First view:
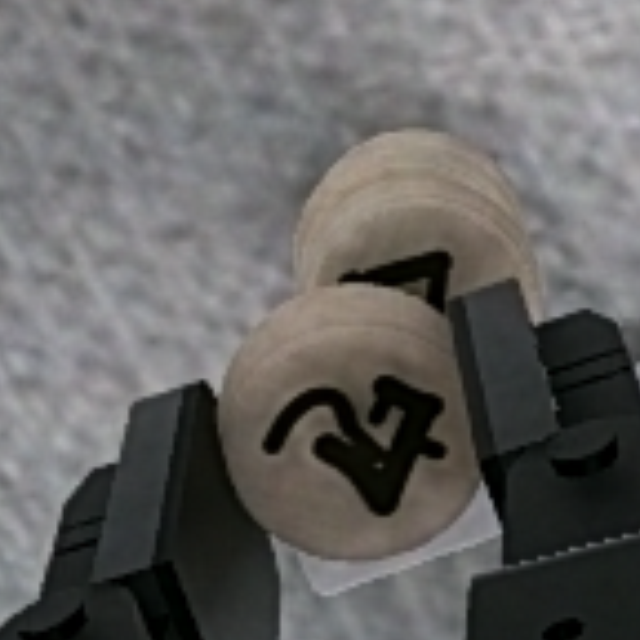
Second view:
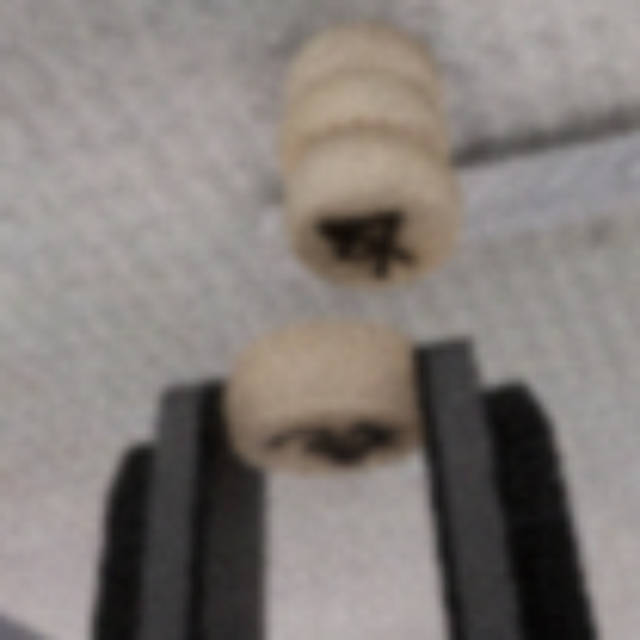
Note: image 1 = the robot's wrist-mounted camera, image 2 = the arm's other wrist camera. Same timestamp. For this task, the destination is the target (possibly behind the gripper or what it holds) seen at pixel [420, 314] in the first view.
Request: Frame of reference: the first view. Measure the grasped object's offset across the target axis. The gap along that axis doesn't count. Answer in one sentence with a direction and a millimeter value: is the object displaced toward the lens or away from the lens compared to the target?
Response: It is displaced 2 mm away from the lens.

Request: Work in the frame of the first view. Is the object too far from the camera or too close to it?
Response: Too far from the camera, by 2 mm.

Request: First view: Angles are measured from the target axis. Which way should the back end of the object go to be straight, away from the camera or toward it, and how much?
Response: Toward the camera, 7.0 degrees.

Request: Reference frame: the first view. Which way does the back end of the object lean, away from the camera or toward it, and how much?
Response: Away from the camera, 7.0 degrees.

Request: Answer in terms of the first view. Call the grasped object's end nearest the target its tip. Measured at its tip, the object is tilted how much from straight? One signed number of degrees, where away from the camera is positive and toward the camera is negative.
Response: -7.0°

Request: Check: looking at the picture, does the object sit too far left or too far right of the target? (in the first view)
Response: Too far left

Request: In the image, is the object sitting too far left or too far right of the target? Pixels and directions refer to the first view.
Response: Left

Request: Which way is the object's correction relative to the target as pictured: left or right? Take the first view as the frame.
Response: Right
